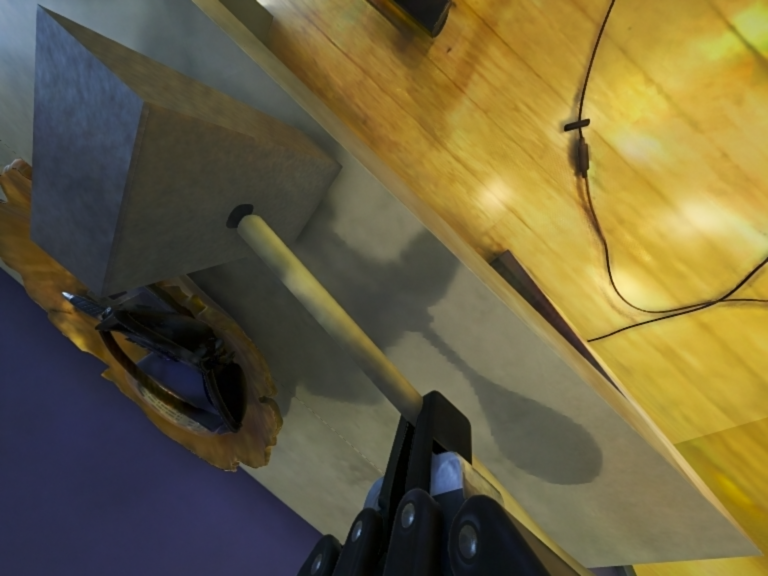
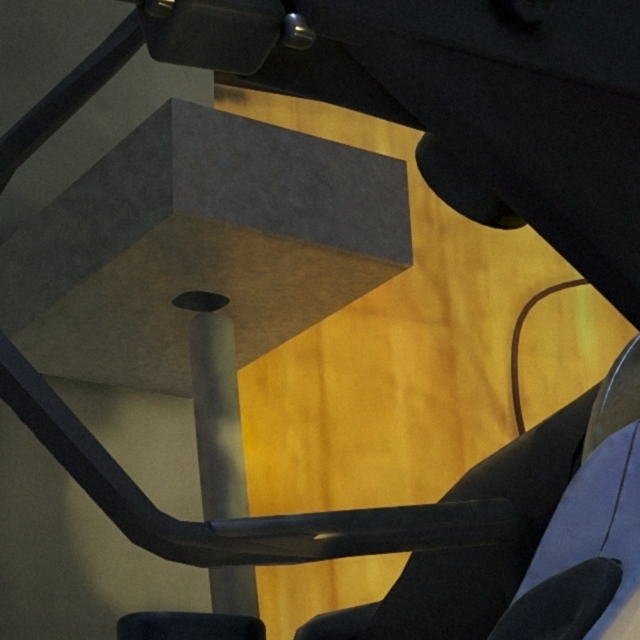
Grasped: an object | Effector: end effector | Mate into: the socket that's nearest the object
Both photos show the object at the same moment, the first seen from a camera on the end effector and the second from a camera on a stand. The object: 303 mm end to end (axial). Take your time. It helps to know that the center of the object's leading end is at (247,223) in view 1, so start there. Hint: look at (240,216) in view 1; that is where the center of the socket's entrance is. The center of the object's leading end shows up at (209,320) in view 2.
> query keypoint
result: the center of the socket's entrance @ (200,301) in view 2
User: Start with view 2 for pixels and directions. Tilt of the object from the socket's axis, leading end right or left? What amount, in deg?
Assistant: 3° left
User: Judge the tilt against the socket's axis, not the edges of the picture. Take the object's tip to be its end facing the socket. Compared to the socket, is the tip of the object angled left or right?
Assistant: Left.
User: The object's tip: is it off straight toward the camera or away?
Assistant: Away, by 7°.
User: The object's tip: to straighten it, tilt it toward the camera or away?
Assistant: Toward, by 7°.
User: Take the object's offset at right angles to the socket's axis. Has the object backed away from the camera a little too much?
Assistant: No
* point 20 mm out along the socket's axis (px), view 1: (274,247)
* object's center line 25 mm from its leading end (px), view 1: (285,264)
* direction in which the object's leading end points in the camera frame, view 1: [-0.68, -0.73, 0.06]
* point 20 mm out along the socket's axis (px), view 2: (202,376)
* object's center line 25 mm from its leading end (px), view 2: (217,410)
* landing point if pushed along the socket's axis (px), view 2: (209,299)
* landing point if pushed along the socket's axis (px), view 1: (237,214)
